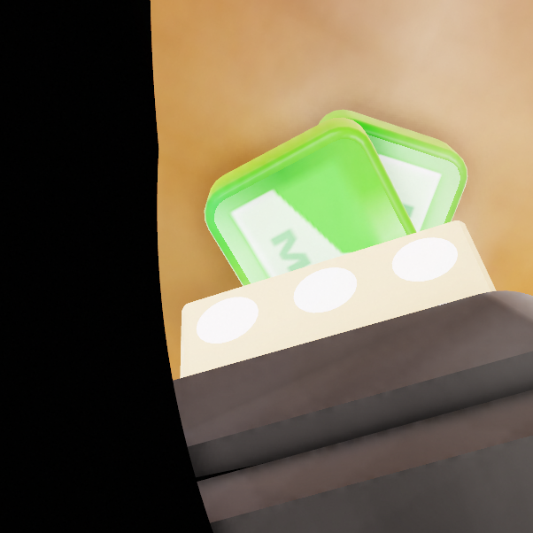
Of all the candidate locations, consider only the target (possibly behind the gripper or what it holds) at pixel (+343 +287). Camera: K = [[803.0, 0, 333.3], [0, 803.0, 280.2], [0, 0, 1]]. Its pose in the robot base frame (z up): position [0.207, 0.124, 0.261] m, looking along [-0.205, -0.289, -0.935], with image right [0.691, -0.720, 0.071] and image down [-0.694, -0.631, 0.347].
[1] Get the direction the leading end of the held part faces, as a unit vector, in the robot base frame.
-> [0.17, 0.26, -0.95]
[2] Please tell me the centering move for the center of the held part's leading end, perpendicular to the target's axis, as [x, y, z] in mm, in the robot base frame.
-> [-5.9, -10.2, 0.0]
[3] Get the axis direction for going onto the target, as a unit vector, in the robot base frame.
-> [0.00, 0.00, -1.00]
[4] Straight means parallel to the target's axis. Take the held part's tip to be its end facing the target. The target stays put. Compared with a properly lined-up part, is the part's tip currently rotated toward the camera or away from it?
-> The tip is rotated 18° toward the camera.
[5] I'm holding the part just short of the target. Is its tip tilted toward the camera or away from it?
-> Toward the camera.
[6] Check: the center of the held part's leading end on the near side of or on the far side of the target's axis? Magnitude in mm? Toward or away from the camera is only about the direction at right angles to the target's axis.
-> near side, 12 mm
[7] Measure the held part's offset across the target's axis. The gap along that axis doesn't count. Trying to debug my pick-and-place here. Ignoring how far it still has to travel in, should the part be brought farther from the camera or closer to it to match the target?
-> Farther
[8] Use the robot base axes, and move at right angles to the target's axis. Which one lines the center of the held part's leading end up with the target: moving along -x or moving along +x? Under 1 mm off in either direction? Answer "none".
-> -x
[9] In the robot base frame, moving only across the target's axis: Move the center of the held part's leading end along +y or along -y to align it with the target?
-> -y
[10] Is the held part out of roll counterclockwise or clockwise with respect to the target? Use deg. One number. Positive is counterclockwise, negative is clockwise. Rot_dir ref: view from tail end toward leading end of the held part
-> -10
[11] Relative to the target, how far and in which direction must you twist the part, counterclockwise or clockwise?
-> Twist it 10° counterclockwise.
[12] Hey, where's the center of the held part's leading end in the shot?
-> [356, 358]
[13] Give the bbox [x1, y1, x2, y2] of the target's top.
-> [194, 119, 478, 432]
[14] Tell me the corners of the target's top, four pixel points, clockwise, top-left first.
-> [194, 206], [357, 119], [478, 360], [331, 432]
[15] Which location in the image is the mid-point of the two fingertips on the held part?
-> [376, 471]
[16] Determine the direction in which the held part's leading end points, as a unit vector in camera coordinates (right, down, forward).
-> [-0.13, -0.61, 0.78]
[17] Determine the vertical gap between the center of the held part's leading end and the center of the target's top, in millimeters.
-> 71 mm
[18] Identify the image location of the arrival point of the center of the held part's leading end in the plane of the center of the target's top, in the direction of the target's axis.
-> [332, 250]
